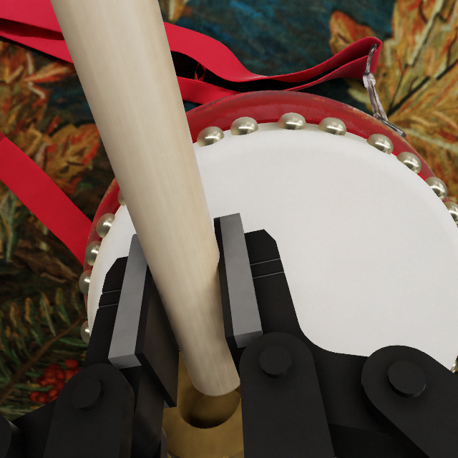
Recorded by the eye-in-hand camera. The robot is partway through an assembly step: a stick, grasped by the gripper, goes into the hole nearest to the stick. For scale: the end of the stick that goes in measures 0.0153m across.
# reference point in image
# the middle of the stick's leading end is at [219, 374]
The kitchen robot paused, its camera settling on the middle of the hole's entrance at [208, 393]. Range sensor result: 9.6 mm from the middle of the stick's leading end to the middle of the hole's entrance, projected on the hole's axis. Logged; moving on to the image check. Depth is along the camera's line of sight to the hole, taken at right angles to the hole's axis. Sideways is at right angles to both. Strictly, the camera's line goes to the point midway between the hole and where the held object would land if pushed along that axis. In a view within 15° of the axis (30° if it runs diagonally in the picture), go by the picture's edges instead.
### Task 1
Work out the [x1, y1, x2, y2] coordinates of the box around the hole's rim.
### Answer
[175, 362, 241, 428]
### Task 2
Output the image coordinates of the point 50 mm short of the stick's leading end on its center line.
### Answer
[169, 207]
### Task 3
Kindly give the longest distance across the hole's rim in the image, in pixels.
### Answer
70 px
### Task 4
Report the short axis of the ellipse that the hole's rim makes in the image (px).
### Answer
62 px
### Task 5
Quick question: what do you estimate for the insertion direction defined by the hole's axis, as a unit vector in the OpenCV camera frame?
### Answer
[0.18, 0.73, 0.66]
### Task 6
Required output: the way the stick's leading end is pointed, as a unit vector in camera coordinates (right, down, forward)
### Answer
[0.20, 0.86, 0.47]
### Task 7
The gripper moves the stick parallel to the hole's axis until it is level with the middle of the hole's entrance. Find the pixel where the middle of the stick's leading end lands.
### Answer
[226, 390]
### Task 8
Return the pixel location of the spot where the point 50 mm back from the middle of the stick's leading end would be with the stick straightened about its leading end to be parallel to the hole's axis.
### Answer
[164, 240]
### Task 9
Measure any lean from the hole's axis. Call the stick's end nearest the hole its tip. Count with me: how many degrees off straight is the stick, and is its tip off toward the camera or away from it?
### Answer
12 degrees, toward the camera.
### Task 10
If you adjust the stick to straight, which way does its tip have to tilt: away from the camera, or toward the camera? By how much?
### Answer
Away from the camera, 12 degrees
